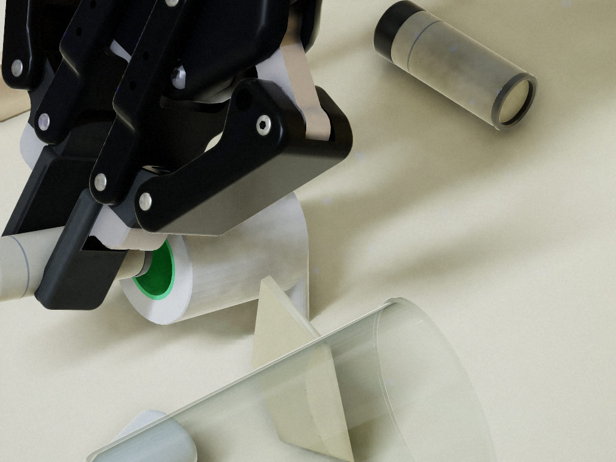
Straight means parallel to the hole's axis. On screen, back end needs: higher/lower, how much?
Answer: Lower, 3.7°
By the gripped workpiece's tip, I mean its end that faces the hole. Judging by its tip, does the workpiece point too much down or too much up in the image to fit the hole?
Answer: down
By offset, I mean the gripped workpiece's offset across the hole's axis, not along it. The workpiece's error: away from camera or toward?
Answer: Toward the camera.
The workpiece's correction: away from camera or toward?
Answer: Away from the camera.
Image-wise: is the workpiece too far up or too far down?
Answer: Too far up
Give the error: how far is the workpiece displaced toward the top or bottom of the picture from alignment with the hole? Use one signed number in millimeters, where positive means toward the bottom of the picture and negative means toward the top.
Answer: -5.2 mm
